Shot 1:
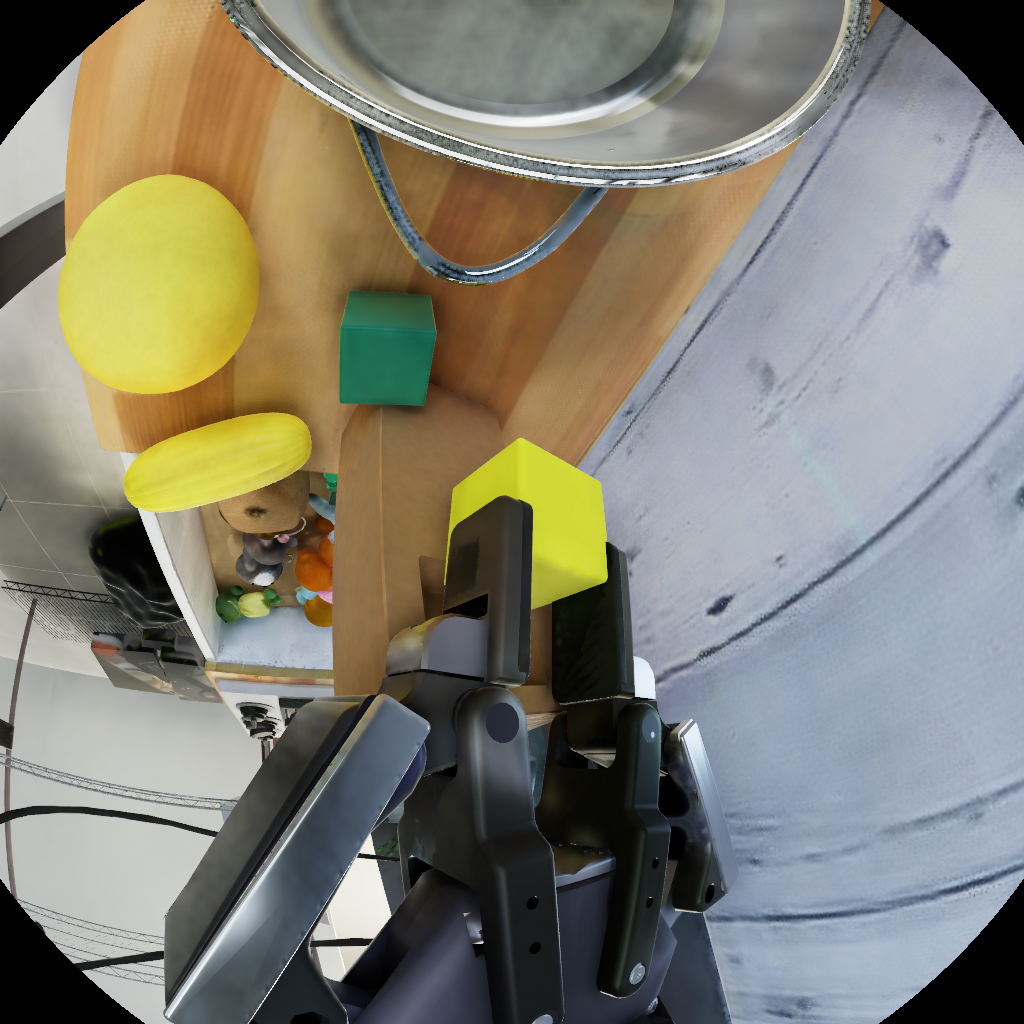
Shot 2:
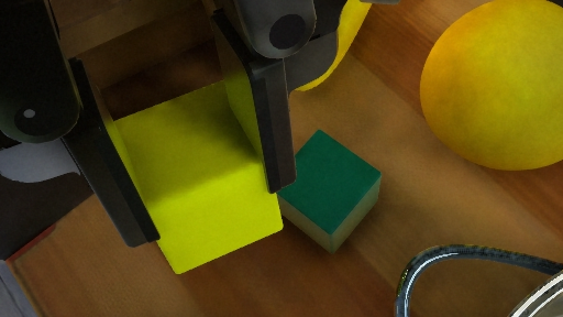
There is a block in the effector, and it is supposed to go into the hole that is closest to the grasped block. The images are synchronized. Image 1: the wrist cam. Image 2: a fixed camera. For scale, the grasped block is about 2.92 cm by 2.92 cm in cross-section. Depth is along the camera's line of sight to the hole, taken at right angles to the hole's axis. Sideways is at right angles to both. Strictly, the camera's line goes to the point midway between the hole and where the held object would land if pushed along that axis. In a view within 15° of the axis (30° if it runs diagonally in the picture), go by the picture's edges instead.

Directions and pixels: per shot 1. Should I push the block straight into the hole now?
No. Tilt the block's tail end 11° toward the top of the picture and 8° away from the viewer, pivoting on its leading end. Twist it 5° anticlockwise, as seen from its tail end. Shift the block 13.5 mm toward the bottom of the picture and 13.8 mm toward the viewer. Then slide it straight in.
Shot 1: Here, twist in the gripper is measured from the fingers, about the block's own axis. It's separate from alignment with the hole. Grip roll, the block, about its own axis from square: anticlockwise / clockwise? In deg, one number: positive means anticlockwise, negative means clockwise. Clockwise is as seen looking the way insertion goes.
1
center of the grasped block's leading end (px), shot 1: [491, 550]
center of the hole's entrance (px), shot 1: [483, 622]
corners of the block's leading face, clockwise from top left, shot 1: [451, 487], [530, 520], [531, 611], [442, 587]
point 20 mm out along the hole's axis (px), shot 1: [531, 586]
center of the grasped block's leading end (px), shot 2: [184, 137]
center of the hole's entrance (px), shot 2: [160, 75]
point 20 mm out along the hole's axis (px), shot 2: [191, 142]
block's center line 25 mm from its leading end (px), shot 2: [214, 208]
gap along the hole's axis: 6.6 mm
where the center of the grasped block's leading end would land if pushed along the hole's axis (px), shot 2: [175, 118]
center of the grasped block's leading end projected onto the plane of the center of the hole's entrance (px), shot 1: [478, 562]
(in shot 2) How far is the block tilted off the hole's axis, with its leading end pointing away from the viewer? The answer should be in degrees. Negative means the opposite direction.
13
